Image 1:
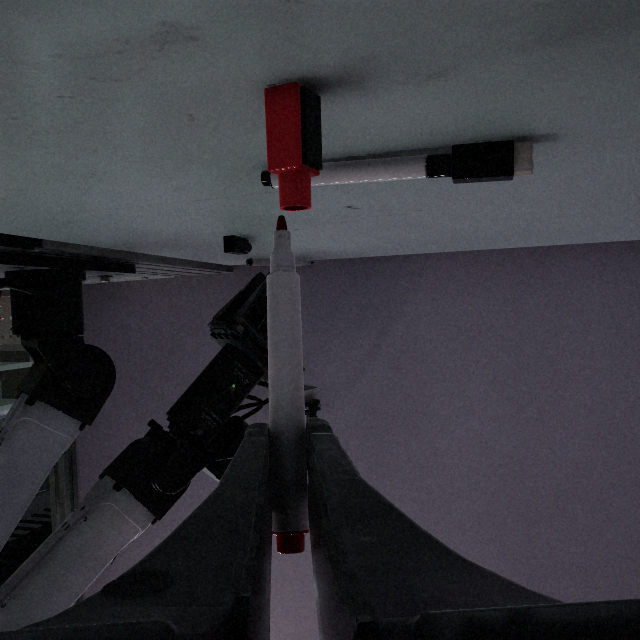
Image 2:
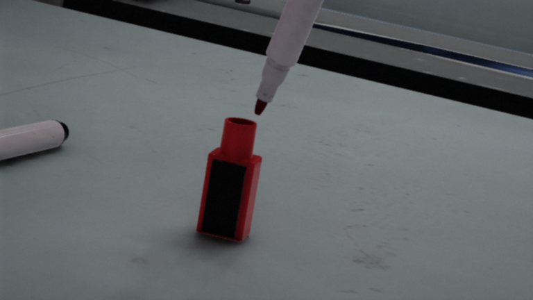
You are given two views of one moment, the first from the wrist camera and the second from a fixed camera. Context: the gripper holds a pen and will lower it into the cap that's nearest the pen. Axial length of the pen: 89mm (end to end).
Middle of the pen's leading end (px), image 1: (281, 216)
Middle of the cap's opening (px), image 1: (295, 208)
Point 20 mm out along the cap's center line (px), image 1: (298, 278)
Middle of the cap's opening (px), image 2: (241, 121)
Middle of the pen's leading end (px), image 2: (257, 114)
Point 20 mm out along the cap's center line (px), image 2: (252, 52)
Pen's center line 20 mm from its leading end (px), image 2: (283, 52)
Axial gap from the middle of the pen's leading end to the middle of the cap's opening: 2 mm
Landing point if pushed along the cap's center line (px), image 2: (255, 122)
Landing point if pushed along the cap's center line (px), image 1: (281, 207)

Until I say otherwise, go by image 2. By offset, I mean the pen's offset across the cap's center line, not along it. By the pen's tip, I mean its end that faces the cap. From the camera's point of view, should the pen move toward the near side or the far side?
Toward the near side.

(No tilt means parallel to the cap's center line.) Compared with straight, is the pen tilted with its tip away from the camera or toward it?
It's tilted with its tip away from the camera.

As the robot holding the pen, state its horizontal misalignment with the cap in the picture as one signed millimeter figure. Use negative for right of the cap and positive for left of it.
-4 mm

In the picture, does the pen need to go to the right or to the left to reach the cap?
It needs to go to the left.
